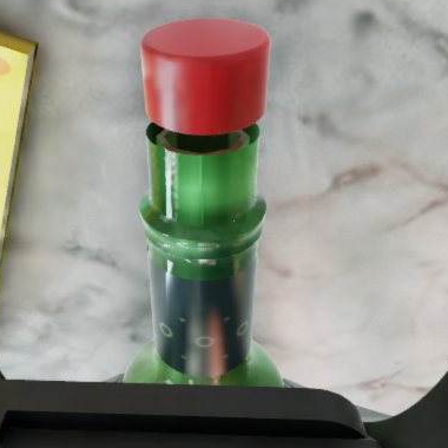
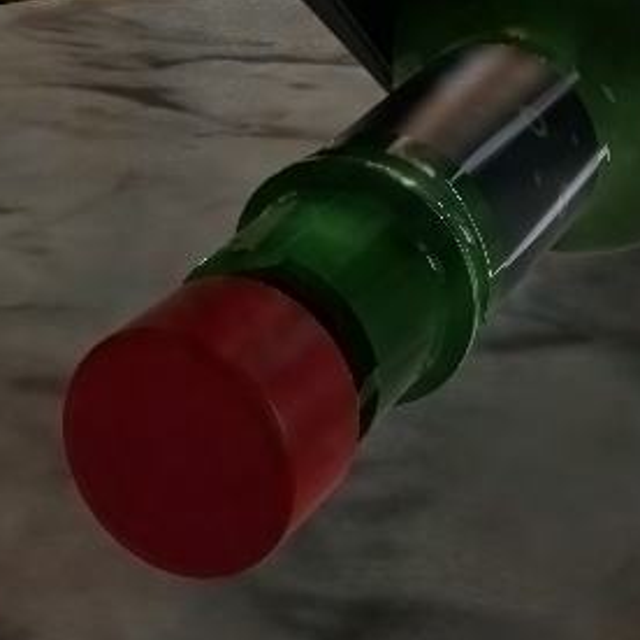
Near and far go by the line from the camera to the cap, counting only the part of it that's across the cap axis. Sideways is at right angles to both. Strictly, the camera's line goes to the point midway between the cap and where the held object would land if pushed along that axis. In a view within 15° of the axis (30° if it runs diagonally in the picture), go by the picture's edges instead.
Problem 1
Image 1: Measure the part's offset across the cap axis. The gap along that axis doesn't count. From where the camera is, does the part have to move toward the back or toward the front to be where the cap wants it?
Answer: back
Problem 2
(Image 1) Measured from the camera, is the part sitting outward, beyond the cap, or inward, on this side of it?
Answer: Inward
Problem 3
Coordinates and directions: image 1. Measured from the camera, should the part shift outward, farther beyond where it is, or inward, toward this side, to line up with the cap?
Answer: Outward
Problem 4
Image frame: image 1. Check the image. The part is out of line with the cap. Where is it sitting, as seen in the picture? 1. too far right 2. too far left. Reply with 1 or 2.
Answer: 2
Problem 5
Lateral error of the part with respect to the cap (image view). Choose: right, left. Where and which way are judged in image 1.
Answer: Left
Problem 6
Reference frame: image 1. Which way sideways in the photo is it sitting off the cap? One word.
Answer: left
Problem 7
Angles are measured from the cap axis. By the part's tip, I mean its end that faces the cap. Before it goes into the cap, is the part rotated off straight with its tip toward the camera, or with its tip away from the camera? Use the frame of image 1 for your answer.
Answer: It's rotated with its tip away from the camera.
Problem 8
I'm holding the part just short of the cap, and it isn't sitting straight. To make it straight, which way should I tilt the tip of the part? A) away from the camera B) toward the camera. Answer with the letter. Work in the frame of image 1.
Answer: B
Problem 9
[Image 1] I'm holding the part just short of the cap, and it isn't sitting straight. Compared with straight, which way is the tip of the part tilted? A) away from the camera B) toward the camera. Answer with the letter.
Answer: A
